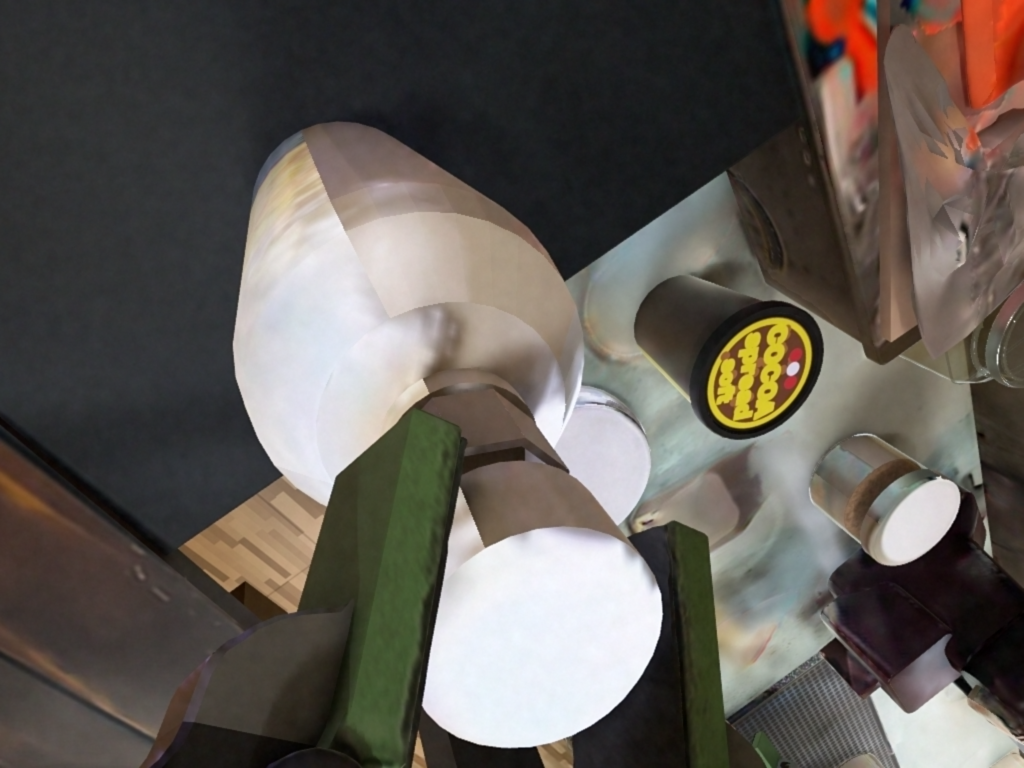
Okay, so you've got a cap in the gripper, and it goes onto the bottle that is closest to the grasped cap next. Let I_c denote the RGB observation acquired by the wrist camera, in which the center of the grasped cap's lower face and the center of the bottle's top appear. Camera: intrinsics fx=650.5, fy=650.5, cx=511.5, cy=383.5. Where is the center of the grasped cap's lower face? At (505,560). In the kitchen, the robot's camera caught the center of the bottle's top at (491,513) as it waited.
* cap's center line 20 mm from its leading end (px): (546,651)
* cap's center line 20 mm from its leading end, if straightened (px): (555,664)
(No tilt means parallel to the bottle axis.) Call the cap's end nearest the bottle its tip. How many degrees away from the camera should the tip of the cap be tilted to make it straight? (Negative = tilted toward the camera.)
-8°
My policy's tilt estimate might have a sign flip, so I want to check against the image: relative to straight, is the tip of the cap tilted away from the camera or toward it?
The tip is tilted away from the camera.
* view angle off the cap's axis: 37 degrees
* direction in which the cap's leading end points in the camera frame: [-0.26, -0.32, 0.91]
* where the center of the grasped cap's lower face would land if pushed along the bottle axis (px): (493,534)
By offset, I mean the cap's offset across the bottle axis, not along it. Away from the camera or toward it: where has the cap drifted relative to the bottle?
Away from it
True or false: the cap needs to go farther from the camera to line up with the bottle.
False
